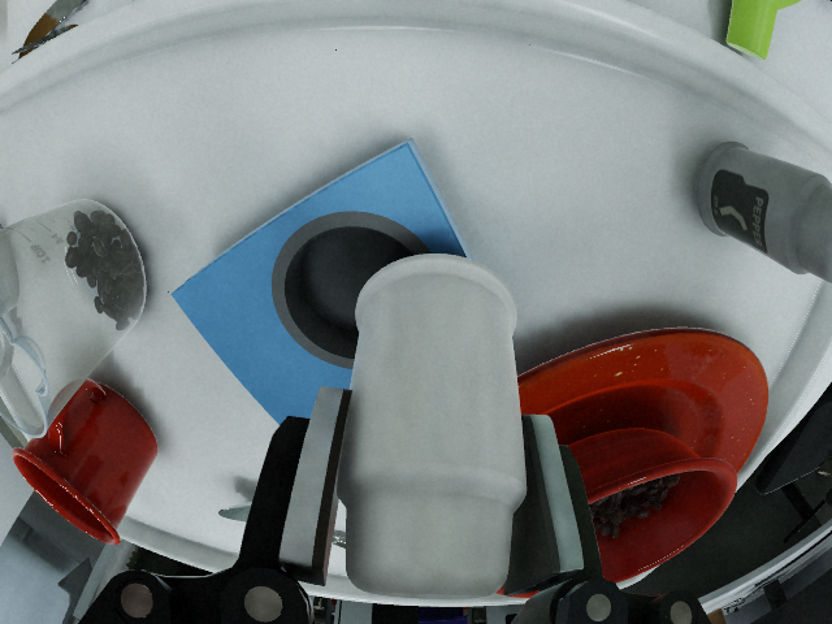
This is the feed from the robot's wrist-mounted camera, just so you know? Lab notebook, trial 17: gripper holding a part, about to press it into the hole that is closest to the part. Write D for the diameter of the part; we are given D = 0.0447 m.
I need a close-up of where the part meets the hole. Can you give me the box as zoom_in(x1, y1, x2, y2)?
zoom_in(140, 114, 650, 624)
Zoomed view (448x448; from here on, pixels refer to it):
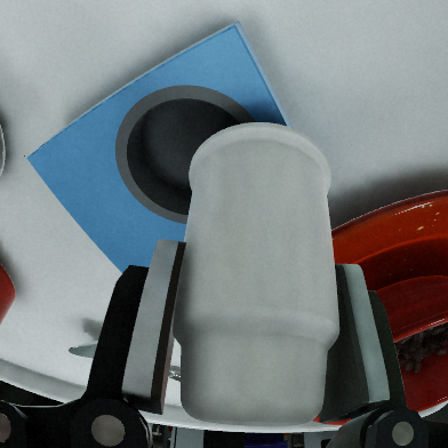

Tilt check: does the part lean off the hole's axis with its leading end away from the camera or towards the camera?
towards

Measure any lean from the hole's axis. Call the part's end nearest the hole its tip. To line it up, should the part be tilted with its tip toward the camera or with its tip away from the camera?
Tilt it 14.7° with its tip away from the camera.

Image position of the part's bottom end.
(260, 178)

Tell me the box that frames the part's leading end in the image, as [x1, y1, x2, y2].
[190, 120, 329, 221]

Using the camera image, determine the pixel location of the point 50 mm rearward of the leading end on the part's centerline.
(254, 333)

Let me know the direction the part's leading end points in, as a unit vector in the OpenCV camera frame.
[0.06, -0.69, 0.72]

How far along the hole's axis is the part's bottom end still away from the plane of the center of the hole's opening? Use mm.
10 mm

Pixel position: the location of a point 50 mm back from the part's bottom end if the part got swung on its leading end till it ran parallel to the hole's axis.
(264, 306)

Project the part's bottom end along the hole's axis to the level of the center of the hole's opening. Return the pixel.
(259, 163)

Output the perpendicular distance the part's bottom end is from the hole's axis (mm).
24 mm

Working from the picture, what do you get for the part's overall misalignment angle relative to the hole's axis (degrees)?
14.7 deg
